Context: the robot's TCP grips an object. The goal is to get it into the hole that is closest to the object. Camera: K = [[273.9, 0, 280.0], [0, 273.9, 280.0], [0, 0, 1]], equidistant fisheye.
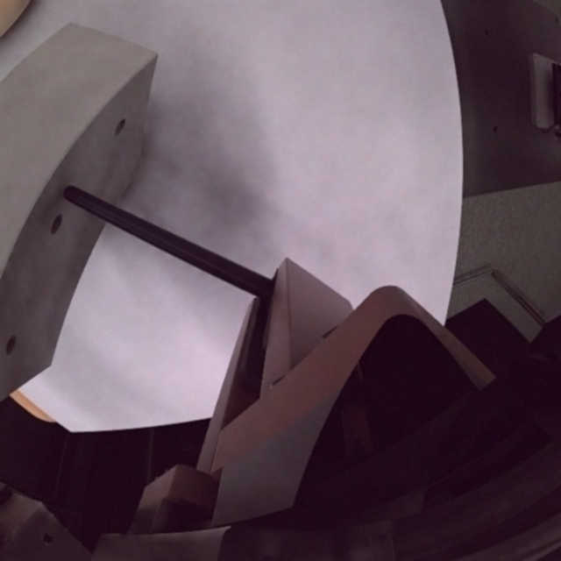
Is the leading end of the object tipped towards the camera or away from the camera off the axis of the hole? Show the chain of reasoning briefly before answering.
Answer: If it were straight, the object would be seen about 66° from end-on
It's seen about 69° from end-on
Its back end leans 69 - 66 = 3° away from the camera, so its leading end points towards the camera
Answer: towards
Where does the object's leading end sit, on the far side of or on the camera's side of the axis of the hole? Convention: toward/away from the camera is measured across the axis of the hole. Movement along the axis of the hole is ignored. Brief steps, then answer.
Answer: Leading end at [64, 190], hole at [56, 224]
Gap along the axis ≈ 0.3 mm
Pushed straight in, it lands at [63, 189]
Its miss has a component of 8.3 px towards the camera
Scale that way ≈ 1.33 px/mm
Offset = 8.3 / 1.33 = 6.2 mm
Answer: camera's side
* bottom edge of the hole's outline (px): [52, 234]
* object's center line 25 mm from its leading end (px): [143, 229]
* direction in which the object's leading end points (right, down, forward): [-0.79, -0.40, -0.47]
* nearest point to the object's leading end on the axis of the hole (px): [57, 224]
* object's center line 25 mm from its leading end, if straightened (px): [143, 228]
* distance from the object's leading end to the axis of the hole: 10.9 mm
